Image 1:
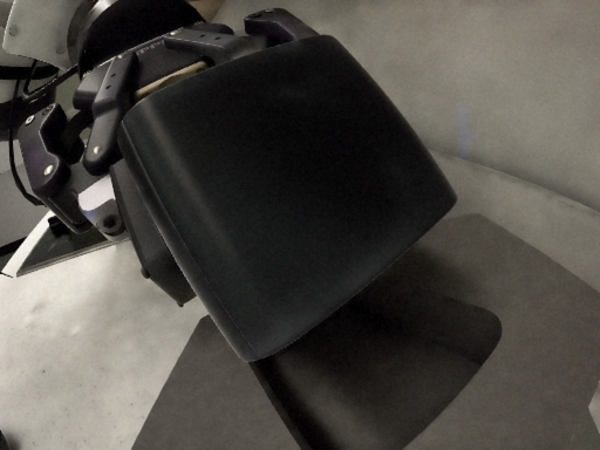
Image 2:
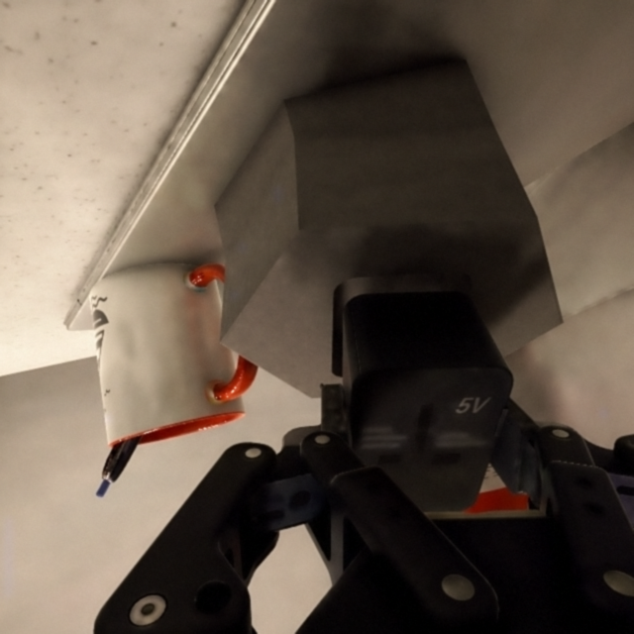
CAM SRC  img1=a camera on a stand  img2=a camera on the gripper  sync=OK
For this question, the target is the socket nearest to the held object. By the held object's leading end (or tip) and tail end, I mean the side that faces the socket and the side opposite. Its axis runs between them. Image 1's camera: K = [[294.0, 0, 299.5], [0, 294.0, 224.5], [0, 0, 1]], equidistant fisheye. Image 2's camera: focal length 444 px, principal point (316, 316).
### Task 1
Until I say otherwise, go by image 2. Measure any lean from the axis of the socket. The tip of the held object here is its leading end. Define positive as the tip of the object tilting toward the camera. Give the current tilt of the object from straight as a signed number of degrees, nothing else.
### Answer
-21

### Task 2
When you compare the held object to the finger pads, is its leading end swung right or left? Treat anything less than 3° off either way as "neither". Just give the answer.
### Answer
neither

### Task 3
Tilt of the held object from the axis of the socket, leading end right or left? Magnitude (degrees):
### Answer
Left, 2°

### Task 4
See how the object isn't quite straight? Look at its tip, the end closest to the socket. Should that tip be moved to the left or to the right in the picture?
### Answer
Right

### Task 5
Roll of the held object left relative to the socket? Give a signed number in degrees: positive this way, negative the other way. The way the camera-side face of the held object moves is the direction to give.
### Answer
0
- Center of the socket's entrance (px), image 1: (338, 331)
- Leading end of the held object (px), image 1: (314, 280)
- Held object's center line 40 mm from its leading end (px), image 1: (231, 155)
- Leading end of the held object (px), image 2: (401, 370)
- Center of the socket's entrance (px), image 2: (392, 334)
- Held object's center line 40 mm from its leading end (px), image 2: (420, 452)
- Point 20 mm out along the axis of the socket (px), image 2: (400, 376)
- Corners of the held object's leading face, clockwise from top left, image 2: (342, 292), (477, 289), (446, 431), (341, 434)
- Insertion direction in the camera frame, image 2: [-0.06, -0.83, 0.56]
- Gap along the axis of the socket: 17.7 mm
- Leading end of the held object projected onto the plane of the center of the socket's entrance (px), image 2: (394, 333)
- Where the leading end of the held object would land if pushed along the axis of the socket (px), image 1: (338, 330)

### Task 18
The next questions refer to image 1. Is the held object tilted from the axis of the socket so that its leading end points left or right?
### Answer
Right

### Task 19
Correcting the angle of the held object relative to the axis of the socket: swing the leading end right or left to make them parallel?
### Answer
Left

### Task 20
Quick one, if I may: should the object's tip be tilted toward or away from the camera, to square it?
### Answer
Away

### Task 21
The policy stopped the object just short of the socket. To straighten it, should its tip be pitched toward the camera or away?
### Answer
Its tip should be pitched away from the camera.
